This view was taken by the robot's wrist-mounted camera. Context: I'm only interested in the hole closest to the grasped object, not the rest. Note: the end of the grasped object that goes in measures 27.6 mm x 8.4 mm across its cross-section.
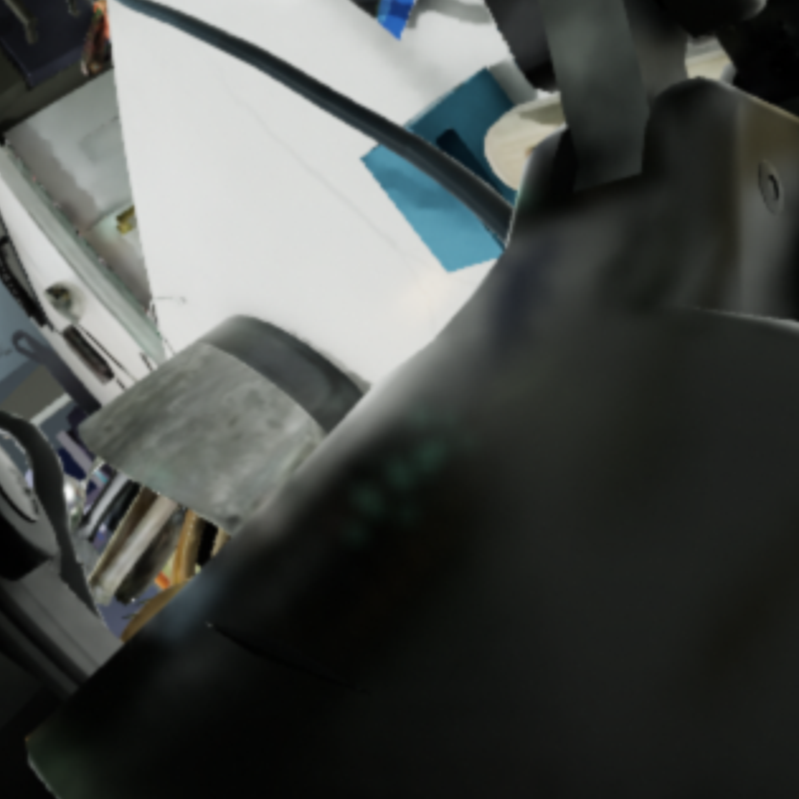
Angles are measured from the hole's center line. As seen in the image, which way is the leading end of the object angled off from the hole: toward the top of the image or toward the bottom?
top
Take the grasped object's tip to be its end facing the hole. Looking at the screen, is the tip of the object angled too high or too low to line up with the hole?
Too high
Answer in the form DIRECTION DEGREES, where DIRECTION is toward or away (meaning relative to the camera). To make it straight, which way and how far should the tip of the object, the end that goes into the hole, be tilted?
away 4.8
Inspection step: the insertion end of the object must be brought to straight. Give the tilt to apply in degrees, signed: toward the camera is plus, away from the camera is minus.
-4.8°
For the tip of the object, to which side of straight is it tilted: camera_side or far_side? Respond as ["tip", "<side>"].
["tip", "camera_side"]
